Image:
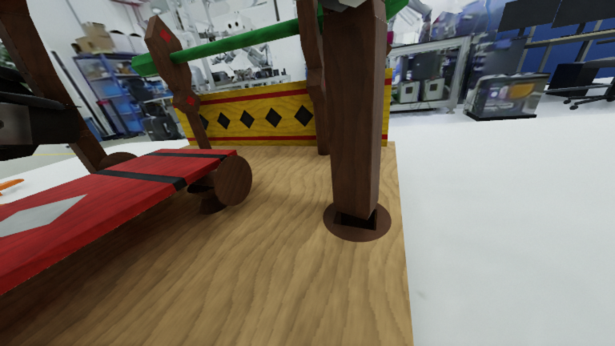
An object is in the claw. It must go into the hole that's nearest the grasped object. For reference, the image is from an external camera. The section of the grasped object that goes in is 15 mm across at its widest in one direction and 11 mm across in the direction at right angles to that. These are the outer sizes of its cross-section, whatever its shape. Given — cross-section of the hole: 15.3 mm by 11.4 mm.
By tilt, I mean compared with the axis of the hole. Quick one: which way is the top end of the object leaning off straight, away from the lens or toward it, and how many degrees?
Away from the lens, 2°

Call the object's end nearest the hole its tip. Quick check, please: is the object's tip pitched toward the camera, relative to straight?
Yes
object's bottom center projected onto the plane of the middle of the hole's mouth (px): [355, 216]

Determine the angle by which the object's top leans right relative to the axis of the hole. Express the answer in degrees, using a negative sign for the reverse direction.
0
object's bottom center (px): [355, 210]
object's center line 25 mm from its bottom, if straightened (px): [355, 154]
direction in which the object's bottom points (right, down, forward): [0.12, 0.90, 0.42]
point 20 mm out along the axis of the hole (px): [355, 175]
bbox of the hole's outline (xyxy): [334, 205, 376, 229]
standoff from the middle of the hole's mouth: 3.4 mm

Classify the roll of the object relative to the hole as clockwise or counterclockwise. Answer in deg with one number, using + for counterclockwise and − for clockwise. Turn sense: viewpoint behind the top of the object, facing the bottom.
-14

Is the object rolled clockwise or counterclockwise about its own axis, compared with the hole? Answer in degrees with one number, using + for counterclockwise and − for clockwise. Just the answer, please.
-14
